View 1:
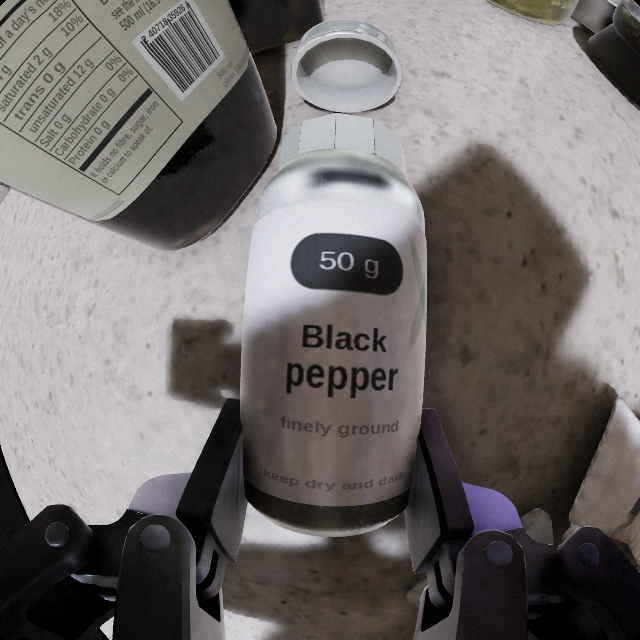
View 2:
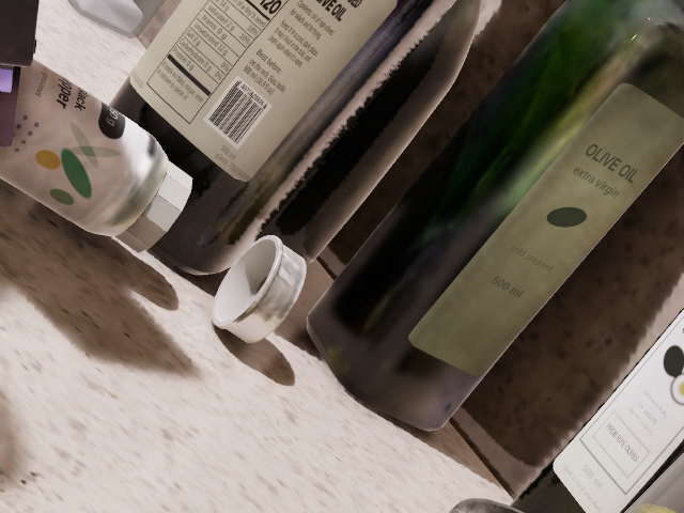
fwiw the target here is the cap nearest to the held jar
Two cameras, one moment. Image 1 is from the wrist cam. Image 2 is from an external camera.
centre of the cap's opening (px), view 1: (346, 76)
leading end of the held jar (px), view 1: (342, 156)
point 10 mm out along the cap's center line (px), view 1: (347, 91)
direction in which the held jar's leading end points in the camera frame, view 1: [0.06, -0.99, 0.14]
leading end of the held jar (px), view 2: (162, 213)
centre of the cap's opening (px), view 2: (245, 280)
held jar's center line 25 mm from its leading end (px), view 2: (112, 177)
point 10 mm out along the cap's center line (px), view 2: (226, 267)
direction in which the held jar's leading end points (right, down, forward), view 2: [0.75, 0.55, 0.37]
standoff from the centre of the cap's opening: 4.42 cm
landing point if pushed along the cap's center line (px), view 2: (248, 274)
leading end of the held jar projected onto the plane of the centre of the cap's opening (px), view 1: (341, 72)
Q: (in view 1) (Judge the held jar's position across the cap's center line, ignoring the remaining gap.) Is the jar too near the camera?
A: Yes
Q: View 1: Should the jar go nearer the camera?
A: No
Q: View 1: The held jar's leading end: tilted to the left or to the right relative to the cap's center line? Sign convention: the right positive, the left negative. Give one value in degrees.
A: +1
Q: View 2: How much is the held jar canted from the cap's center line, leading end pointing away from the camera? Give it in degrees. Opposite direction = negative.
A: -1
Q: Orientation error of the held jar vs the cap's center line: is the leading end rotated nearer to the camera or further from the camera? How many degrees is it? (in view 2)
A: 1° nearer
